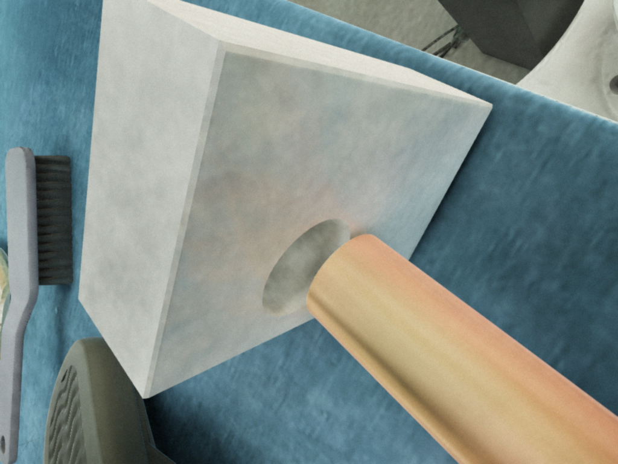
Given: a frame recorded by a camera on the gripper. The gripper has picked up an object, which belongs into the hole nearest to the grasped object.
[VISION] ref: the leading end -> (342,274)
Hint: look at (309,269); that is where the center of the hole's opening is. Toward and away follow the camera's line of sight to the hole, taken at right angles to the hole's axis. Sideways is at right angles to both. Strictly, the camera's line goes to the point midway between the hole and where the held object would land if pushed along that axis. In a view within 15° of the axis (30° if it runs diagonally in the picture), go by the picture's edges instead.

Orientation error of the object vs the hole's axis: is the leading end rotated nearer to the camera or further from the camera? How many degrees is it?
Further, 1°
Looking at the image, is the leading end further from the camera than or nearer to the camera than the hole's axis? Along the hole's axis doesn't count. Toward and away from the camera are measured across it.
Further
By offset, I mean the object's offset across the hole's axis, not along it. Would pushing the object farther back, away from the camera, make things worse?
Yes
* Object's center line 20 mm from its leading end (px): (405,329)
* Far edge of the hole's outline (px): (327,283)
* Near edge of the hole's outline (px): (285,251)
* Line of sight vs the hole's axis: 64°
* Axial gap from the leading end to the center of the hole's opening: 0.8 mm
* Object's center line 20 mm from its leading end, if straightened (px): (407,327)
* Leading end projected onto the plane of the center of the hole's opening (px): (340,272)
